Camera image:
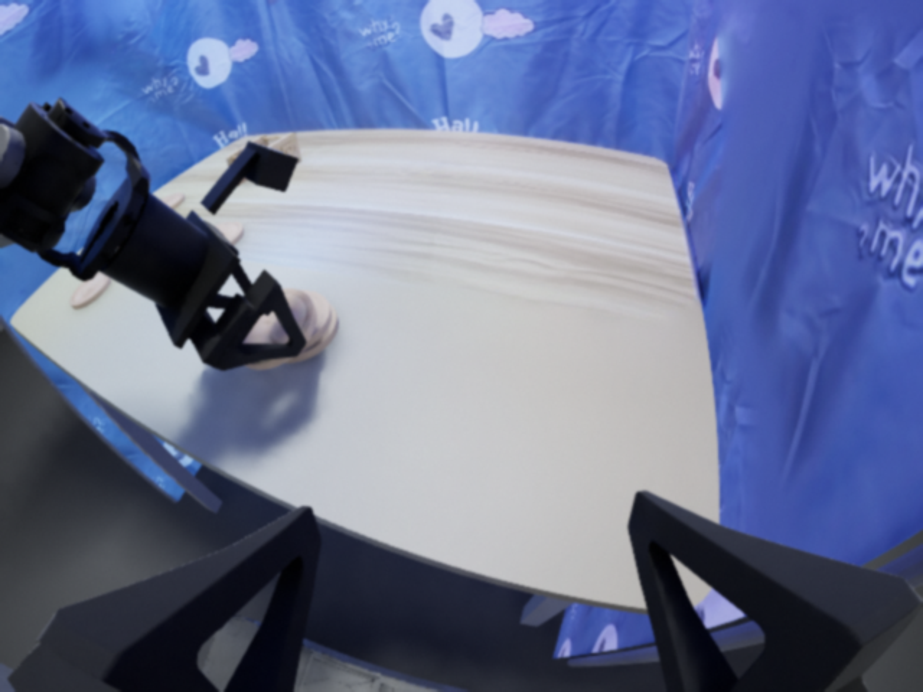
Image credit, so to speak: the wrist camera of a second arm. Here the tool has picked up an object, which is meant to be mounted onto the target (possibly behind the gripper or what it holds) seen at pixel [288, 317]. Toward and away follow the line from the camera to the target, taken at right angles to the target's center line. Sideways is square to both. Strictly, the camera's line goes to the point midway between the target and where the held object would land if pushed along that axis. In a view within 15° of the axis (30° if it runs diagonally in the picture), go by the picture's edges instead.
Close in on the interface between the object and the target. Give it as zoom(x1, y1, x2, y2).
zoom(190, 270, 380, 460)
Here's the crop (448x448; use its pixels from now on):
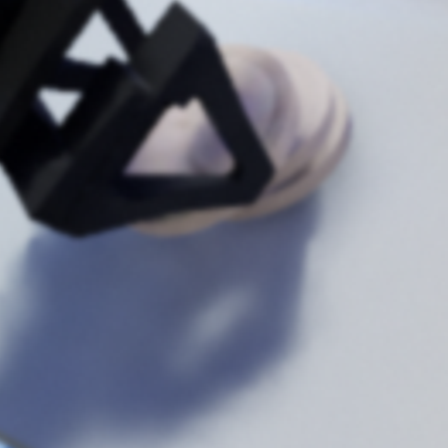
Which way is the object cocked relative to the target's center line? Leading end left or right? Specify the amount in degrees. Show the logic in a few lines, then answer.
Leading end at (200, 142)
10 mm back along its center line: (187, 125)
If it were straight, that would be at (191, 122)
The difference has a component of 4.7 px left
At about 2.85 px/mm, that's 4.7 / 2.85 = 1.6 mm
Its top leans asin(1.6 / 10) = 9° that way, so its leading end points right
Answer: 9° right
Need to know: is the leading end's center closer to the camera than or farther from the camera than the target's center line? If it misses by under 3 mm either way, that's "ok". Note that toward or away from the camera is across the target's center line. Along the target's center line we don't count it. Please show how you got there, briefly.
Leading end at (200, 142), target at (232, 112)
Gap along the axis ≈ 13.8 mm
Pushed straight on, it lands at (212, 170)
Its miss has a component of 44.7 px closer to the camera
Scale that way ≈ 1.67 px/mm
Offset = 44.7 / 1.67 = 26.8 mm
Answer: Closer
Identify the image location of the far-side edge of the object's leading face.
(174, 79)
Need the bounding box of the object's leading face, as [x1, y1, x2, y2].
[107, 58, 301, 237]
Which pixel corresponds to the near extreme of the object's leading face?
(232, 216)
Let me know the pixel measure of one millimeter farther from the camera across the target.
1.6
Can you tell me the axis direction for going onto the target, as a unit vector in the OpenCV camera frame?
[0.03, 0.69, 0.72]
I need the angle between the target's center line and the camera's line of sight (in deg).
53
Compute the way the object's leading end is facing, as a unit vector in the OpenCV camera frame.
[0.13, 0.58, 0.80]
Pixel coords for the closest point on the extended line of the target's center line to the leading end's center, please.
(221, 84)
